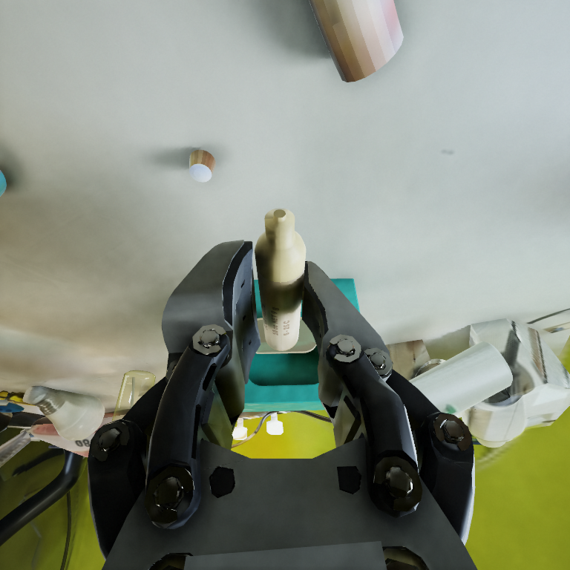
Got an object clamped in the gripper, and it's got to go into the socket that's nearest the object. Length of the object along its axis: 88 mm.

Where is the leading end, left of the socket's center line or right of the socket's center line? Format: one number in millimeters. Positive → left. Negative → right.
2.5
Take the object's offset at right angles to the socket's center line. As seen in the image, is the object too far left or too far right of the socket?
Too far left
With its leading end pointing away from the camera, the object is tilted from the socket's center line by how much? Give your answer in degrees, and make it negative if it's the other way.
0
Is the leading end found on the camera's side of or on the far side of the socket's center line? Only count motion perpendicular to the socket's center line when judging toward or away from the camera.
far side
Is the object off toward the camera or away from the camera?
away from the camera
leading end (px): (281, 335)
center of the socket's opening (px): (286, 362)
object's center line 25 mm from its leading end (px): (281, 313)
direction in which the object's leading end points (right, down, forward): [0.00, 0.57, 0.82]
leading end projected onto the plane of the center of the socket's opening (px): (281, 336)
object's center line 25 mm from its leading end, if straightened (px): (281, 313)
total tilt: 0 deg
